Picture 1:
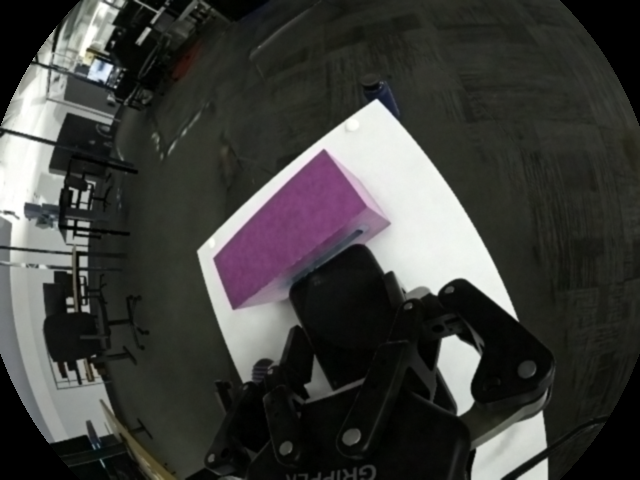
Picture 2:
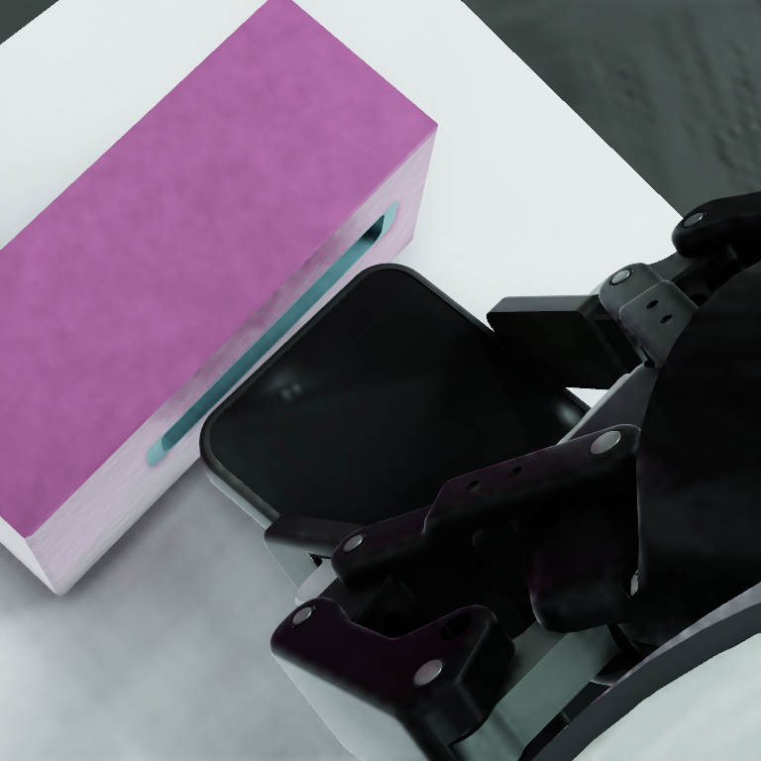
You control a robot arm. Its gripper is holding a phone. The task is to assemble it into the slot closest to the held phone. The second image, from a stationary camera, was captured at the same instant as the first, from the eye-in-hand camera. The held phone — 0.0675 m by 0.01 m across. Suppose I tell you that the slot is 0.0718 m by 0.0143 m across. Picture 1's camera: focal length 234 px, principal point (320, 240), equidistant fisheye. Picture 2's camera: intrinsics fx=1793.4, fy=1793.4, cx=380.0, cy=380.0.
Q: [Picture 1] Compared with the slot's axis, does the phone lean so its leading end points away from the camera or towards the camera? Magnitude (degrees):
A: Away, 6°
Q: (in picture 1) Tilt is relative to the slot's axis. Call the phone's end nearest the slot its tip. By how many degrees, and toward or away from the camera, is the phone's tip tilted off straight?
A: 6 degrees, away from the camera.
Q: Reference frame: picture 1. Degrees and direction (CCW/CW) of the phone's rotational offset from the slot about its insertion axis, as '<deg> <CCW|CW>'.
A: 7 CW
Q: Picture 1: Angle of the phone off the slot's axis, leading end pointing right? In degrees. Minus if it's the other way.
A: +2
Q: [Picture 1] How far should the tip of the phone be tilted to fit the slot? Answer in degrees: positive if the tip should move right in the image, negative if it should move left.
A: -2°
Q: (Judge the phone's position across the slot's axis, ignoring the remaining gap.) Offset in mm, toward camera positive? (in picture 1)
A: -1.7 mm
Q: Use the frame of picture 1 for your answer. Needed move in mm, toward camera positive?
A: 1.7 mm
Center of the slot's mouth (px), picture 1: (320, 260)
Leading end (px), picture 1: (323, 265)
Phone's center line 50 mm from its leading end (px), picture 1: (356, 329)
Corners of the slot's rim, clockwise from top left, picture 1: (280, 286), (357, 229), (364, 231), (291, 284)
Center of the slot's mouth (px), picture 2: (275, 333)
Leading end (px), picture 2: (285, 349)
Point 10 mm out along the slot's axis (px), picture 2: (308, 362)
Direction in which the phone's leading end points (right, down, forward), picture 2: [-0.75, -0.61, 0.26]
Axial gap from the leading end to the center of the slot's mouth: 3.9 mm
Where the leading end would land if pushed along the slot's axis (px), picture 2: (272, 338)
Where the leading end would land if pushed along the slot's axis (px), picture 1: (320, 261)
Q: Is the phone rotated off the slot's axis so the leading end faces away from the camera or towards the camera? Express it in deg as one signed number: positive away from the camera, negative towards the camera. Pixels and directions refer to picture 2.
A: +6
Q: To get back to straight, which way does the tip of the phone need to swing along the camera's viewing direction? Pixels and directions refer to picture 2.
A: Toward the camera
